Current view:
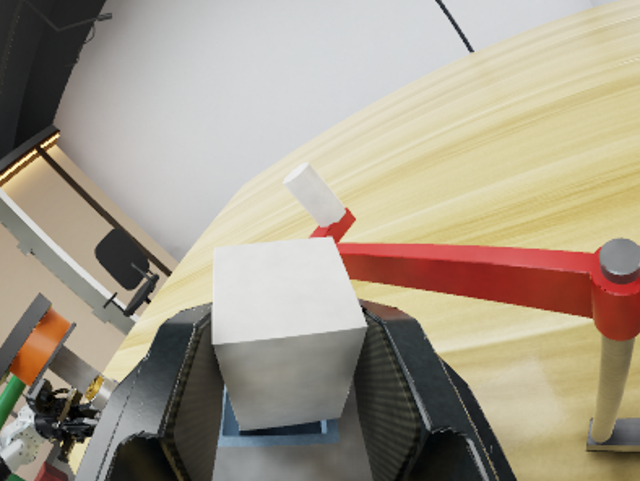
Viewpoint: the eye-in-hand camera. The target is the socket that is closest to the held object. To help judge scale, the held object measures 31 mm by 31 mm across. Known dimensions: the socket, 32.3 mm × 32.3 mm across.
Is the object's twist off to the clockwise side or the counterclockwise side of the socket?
counterclockwise
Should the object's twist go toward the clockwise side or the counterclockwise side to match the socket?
clockwise
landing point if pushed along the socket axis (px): (284, 386)
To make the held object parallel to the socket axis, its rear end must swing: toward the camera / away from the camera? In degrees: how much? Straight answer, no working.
away, 2.5°
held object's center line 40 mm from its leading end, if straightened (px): (272, 293)
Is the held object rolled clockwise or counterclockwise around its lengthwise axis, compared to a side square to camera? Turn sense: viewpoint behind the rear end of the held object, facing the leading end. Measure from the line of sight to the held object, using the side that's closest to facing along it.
counterclockwise
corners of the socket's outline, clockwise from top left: (229, 354), (318, 349), (327, 432), (222, 436)
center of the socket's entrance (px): (273, 391)
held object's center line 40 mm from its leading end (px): (282, 297)
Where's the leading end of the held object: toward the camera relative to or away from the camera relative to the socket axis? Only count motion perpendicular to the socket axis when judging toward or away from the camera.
away
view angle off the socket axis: 30.6°
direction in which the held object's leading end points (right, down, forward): [0.01, 0.70, 0.71]
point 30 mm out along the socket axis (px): (263, 333)
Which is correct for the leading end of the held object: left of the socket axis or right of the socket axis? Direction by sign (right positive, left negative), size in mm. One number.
3.7
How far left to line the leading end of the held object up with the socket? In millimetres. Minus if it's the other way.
3.7
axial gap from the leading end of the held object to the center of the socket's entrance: 2.5 mm
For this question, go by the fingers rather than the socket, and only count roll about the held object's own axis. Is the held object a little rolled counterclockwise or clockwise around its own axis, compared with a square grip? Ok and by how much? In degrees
counterclockwise, 6.8°
